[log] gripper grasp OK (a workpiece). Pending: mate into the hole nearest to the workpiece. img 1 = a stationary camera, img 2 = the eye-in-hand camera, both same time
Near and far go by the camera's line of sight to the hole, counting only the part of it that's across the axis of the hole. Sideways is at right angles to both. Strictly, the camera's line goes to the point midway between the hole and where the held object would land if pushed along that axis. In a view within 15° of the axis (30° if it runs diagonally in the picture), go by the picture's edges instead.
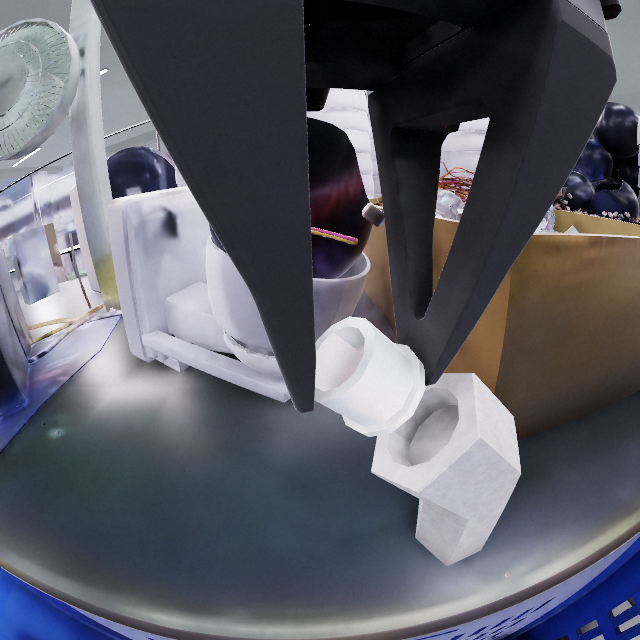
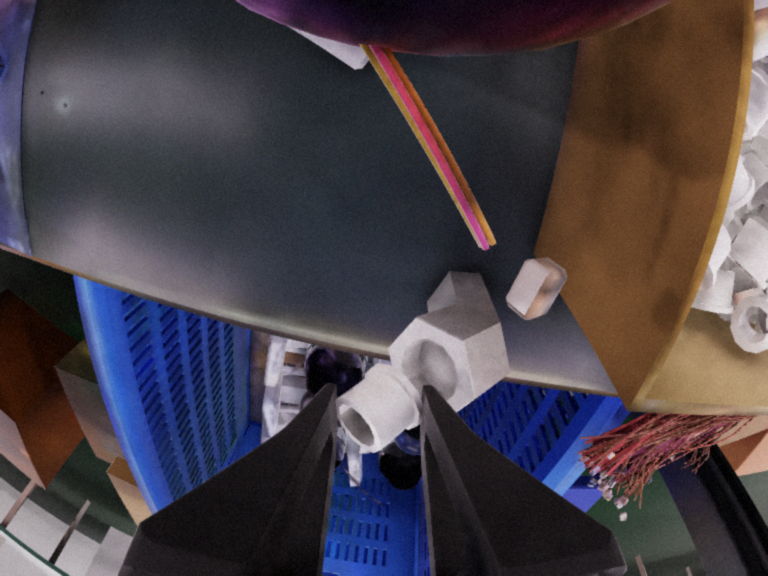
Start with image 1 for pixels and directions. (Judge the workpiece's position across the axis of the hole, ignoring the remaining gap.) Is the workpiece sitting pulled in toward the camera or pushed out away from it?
Pulled in toward the camera, 1.7 mm.
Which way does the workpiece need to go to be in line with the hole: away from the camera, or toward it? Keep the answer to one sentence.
It needs to go away from the camera.
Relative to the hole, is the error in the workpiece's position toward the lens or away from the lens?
Toward the lens
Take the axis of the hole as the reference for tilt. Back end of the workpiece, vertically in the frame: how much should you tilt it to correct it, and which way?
3°, up
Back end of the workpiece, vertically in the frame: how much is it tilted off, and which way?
3°, down
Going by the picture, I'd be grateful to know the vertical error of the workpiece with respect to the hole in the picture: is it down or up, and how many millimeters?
Up, 1.1 mm
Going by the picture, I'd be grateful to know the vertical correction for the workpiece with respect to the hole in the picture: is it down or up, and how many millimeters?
Down, 1.1 mm
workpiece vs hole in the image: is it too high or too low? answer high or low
high
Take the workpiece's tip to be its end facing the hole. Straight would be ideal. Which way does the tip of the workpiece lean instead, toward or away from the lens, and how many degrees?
Away from the lens, 15°
